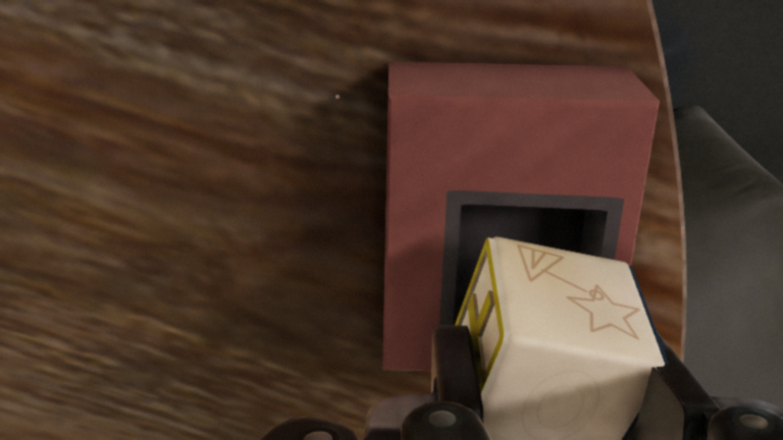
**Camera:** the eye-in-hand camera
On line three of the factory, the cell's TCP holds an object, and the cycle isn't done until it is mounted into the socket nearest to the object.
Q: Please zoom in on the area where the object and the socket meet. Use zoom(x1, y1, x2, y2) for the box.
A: zoom(350, 140, 650, 440)
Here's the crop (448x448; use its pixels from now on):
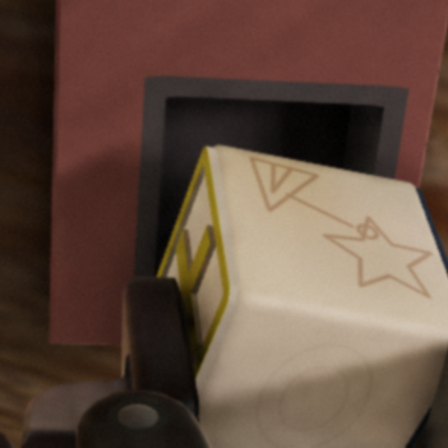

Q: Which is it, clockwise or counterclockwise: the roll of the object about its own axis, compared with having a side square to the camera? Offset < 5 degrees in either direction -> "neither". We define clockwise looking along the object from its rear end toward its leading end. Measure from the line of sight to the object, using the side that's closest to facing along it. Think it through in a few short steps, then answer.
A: Across its leading end, its midline runs from (176, 220) to (380, 255)
Square to the camera, that would run from (174, 256) to (387, 219)
So it's rolled about 26° clockwise
Answer: clockwise

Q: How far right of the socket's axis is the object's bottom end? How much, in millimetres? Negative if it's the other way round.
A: 0.2

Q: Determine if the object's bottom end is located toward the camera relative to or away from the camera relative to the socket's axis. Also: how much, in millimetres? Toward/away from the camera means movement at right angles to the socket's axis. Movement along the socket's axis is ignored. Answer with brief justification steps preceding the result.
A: Leading end at (279, 238), socket at (265, 194)
Gap along the axis ≈ 9.9 mm
Pushed straight in, it lands at (269, 203)
Its miss has a component of 9.7 px away from the camera
Scale that way ≈ 5.71 px/mm
Offset = 9.7 / 5.71 = 1.7 mm
Answer: away, 1.7 mm

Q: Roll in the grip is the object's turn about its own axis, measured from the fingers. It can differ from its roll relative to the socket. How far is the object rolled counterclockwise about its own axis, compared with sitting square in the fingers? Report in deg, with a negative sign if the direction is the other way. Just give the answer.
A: -12

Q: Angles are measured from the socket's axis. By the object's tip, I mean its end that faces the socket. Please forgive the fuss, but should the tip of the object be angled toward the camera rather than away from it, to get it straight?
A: No

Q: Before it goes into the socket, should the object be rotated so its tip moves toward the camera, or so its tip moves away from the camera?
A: It should be rotated so its tip moves away from the camera.

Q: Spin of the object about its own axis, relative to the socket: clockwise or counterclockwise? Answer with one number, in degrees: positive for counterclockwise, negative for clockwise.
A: -11

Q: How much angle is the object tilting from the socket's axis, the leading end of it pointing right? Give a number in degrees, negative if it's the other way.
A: 4
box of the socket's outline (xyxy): [153, 96, 385, 285]
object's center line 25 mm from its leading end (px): (305, 372)
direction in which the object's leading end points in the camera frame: [0.01, -0.61, 0.79]
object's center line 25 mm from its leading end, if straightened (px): (310, 343)
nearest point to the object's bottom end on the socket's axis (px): (275, 228)
